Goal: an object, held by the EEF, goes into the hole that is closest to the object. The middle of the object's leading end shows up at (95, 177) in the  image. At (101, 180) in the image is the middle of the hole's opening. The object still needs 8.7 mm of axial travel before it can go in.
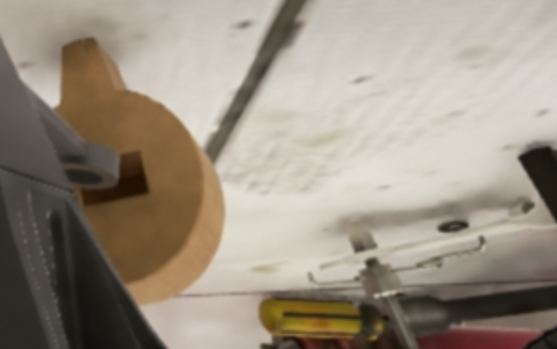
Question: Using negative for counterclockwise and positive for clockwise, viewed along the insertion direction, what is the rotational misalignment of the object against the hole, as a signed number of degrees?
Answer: +13.0°

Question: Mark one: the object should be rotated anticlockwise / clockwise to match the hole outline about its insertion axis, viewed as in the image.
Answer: anticlockwise

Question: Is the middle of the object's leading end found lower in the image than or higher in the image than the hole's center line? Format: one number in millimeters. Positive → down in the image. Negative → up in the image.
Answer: 2.2

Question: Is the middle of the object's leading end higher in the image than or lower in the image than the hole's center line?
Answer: lower

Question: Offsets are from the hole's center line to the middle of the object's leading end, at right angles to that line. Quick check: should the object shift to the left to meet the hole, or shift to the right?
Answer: It should shift to the left.

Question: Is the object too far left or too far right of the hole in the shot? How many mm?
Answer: Right, 1.2 mm

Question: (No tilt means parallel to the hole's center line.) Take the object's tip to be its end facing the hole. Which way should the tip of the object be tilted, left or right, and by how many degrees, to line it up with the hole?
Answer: Left, 1.9 degrees

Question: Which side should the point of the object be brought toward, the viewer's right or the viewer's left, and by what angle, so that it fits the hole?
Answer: The viewer's left, 1.9°

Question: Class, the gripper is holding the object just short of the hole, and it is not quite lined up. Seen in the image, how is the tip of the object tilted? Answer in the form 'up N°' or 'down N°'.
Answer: down 2.4°

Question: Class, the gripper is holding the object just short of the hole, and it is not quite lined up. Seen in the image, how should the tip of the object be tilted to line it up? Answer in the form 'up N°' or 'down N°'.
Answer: up 2.4°

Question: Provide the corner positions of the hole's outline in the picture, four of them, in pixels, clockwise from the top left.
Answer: (57, 169), (139, 149), (149, 193), (63, 211)

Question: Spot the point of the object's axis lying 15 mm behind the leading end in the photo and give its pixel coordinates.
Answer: (70, 155)

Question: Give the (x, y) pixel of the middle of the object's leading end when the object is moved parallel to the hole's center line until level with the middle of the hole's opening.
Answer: (107, 188)
